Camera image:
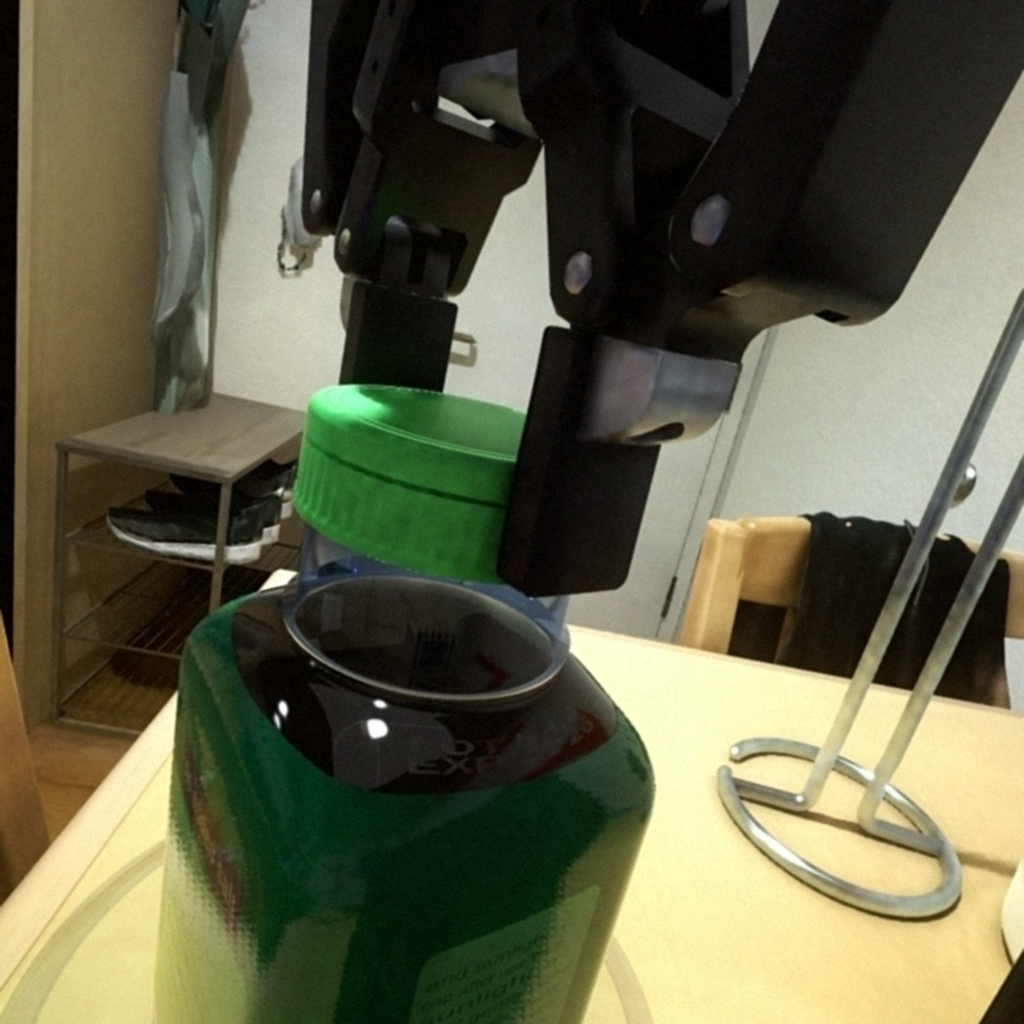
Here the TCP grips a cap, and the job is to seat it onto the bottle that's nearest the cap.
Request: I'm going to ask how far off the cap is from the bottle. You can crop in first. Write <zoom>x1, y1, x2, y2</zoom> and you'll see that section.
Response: <zoom>160, 270, 740, 850</zoom>
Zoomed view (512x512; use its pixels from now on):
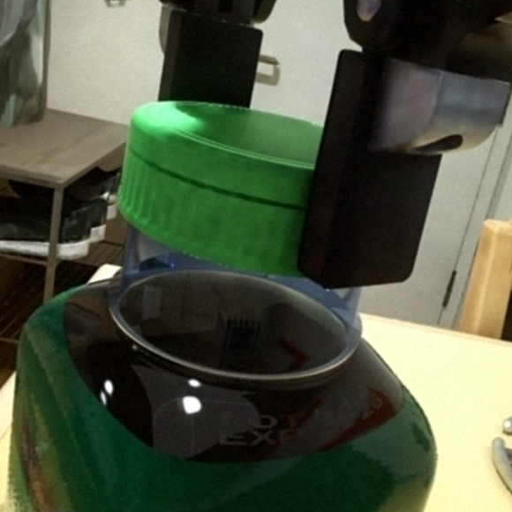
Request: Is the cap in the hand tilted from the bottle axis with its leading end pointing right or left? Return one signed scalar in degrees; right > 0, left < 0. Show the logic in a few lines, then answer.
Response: Leading end at (260, 218)
10 mm back along its center line: (269, 173)
If it were straight, that would be at (269, 173)
The difference has a component of 0.0 px right
At about 4.81 px/mm, that's 0.0 / 4.81 = 0.0 mm
Its top leans asin(0.0 / 10) = 0° that way
Answer: 0
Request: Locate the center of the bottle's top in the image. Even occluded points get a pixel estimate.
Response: (239, 296)
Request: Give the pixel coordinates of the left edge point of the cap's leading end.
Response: (121, 190)
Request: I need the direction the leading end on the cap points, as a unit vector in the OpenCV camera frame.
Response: [-0.21, 0.93, 0.29]
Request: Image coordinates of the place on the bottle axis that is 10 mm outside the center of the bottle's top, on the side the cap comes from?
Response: (248, 255)
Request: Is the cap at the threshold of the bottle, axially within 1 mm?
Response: no
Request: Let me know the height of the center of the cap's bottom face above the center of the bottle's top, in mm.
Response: 18.6
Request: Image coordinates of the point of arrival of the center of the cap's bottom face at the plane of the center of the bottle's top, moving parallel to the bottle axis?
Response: (244, 296)
